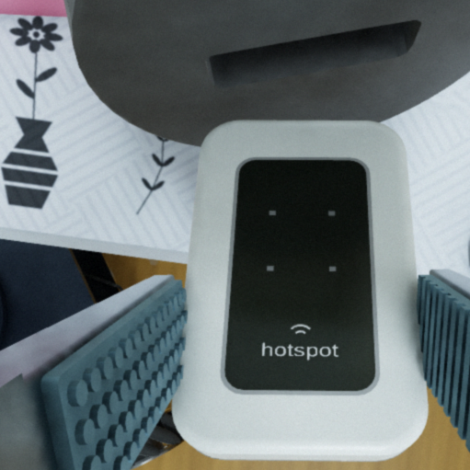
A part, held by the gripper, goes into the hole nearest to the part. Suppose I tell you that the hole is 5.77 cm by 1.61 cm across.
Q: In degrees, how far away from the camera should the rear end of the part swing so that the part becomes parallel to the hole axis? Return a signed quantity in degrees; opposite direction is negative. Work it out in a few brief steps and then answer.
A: If it were straight, the part would be seen about 68° from end-on
It's seen about 45° from end-on
Its rear end leans 68 - 45 = 23° towards the camera, so its leading end points away from the camera
Answer: 23

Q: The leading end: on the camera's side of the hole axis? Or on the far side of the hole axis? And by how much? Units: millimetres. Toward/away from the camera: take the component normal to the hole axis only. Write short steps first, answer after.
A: Leading end at [303, 135], hole at [312, 56]
Gap along the axis ≈ 17.0 mm
Pushed straight in, it lands at [292, 77]
Its miss has a component of 15.8 px away from the camera
Scale that way ≈ 1.96 px/mm
Offset = 15.8 / 1.96 = 8.1 mm
Answer: 8.1 mm to the far side

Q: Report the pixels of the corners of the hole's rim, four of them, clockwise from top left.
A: [203, 56], [424, 17], [408, 55], [213, 90]

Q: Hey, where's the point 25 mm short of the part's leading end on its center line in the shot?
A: [302, 206]

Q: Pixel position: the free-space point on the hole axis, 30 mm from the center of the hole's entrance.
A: [333, 164]

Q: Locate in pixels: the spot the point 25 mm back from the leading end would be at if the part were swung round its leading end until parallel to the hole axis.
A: [319, 219]
